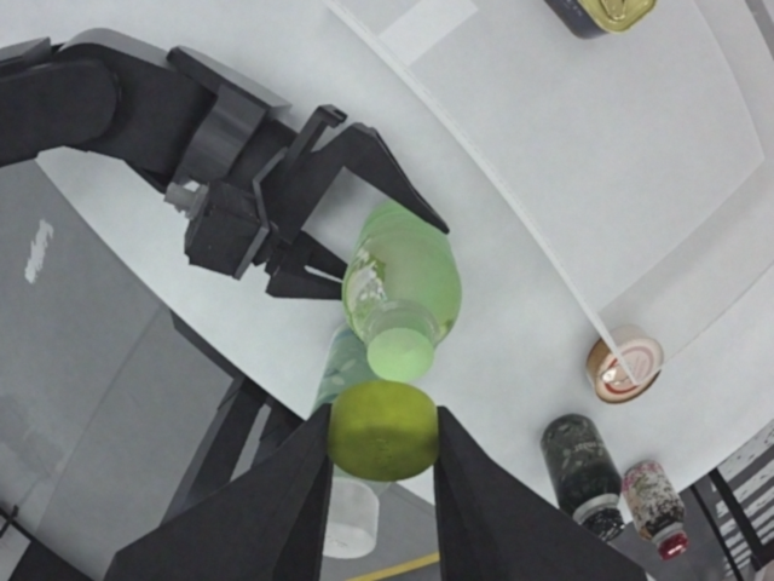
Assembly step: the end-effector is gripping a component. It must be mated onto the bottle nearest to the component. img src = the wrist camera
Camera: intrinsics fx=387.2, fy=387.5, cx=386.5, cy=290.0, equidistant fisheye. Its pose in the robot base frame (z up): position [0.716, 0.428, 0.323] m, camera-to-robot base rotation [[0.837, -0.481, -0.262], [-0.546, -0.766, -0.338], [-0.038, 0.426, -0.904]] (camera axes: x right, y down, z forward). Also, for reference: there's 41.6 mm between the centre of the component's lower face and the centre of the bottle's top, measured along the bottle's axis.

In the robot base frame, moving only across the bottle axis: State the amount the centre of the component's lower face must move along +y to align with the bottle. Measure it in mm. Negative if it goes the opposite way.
-9
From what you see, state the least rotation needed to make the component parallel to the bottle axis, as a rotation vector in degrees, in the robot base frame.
[-6, 3, 0]
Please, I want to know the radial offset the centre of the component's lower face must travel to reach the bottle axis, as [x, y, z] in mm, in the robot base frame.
[-0.6, -9.0, 0.0]
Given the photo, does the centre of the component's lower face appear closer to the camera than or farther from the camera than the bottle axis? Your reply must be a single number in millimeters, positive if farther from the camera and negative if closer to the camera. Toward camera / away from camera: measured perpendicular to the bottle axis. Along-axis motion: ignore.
-8
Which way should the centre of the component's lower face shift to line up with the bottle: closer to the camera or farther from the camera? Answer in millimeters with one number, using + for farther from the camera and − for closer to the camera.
+8
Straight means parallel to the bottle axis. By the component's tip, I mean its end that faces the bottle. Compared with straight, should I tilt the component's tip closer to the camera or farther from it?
Farther from the camera.
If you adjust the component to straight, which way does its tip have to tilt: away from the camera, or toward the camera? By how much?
Away from the camera, 6.9 degrees
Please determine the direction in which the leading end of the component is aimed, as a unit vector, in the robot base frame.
[0.06, 0.11, -0.99]
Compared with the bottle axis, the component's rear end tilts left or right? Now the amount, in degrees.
right, 0.6°
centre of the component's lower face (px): [384, 417]
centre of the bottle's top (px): [400, 356]
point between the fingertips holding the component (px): [384, 420]
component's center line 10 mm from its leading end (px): [383, 445]
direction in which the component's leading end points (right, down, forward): [0.03, -0.53, 0.85]
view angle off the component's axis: 50.9°
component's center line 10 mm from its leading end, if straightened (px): [382, 442]
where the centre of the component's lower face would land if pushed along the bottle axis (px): [389, 339]
